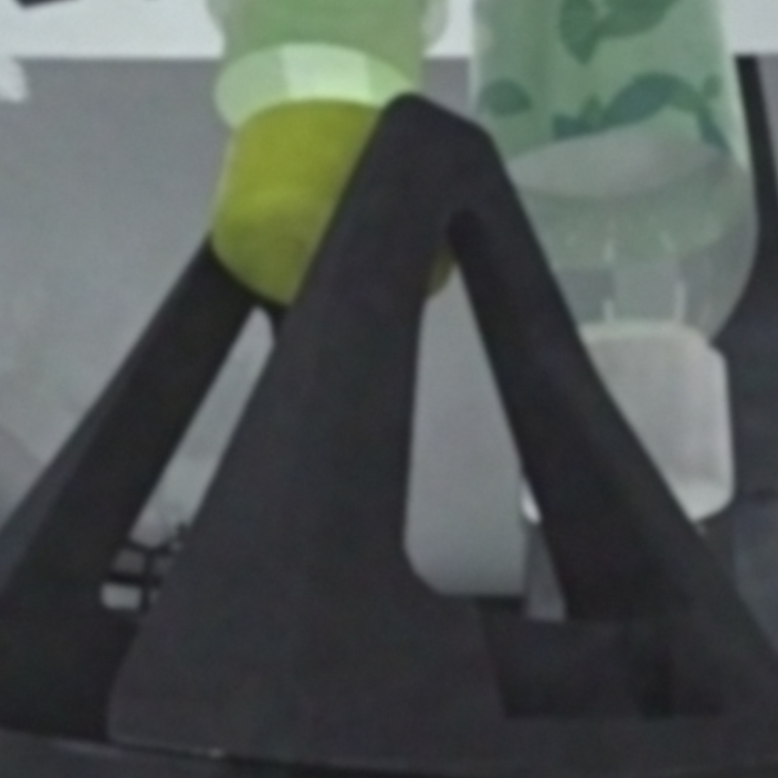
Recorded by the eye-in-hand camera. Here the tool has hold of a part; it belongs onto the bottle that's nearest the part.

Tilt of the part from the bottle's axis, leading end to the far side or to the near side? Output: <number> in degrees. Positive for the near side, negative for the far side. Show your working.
If it were straight, the part would be seen about 60° from end-on
It's seen about 57° from end-on
Its back end leans 60 - 57 = 3° to the near side, so its leading end points to the far side
=> -3

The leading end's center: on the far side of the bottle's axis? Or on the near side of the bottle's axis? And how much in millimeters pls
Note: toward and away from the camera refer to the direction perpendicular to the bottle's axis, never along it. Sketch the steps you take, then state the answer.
Leading end at [346, 170], bottle at [317, 105]
Gap along the axis ≈ 5.8 mm
Pushed straight on, it lands at [349, 131]
Its miss has a component of 23.2 px to the far side
Scale that way ≈ 4.25 px/mm
Offset = 23.2 / 4.25 = 5.5 mm
=> Far side, 5.5 mm

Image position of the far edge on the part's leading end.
[339, 229]

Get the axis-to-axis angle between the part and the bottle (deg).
6°

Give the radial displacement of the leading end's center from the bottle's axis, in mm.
7.0 mm
